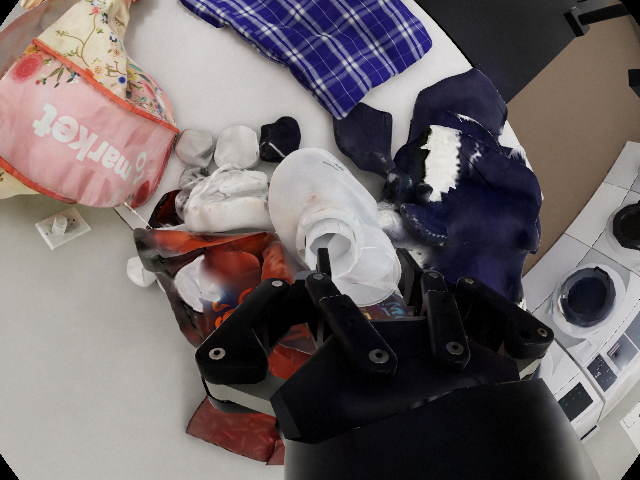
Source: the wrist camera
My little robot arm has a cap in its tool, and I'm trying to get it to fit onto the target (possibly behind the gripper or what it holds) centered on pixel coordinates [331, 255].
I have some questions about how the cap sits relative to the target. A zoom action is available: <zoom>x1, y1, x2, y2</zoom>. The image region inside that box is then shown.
<zoom>250, 140, 430, 320</zoom>
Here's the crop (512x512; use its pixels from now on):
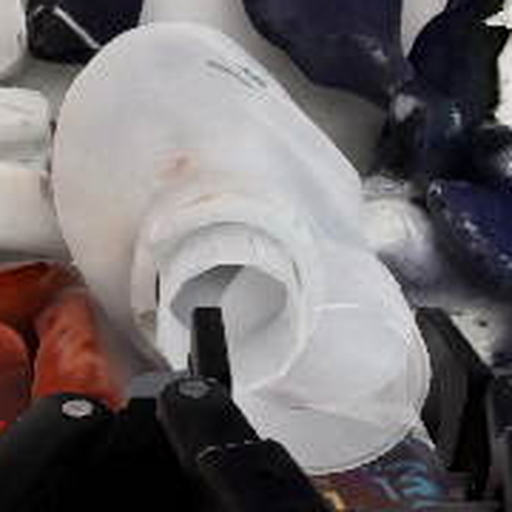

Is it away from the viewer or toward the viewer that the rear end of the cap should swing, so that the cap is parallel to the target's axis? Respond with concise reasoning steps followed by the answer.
If it were straight, the cap would be seen about 26° from end-on
It's seen about 31° from end-on
Its rear end leans 31 - 26 = 5° away from the viewer, so its leading end points toward the viewer
Final answer: Toward

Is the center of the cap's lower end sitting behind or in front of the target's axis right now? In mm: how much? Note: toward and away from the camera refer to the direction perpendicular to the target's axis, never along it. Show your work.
Leading end at (311,331), target at (232,328)
Gap along the axis ≈ 22.0 mm
Pushed straight on, it lands at (299,296)
Its miss has a component of 17.0 px toward the viewer
Scale that way ≈ 3.53 px/mm
Offset = 17.0 / 3.53 = 4.8 mm
Final answer: 4.8 mm in front
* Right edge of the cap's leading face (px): (406,309)
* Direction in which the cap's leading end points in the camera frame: [-0.02, -0.45, 0.89]
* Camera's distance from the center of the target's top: 19.7 cm
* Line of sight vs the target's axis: 24°
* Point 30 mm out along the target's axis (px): (238,382)
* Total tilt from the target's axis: 6°
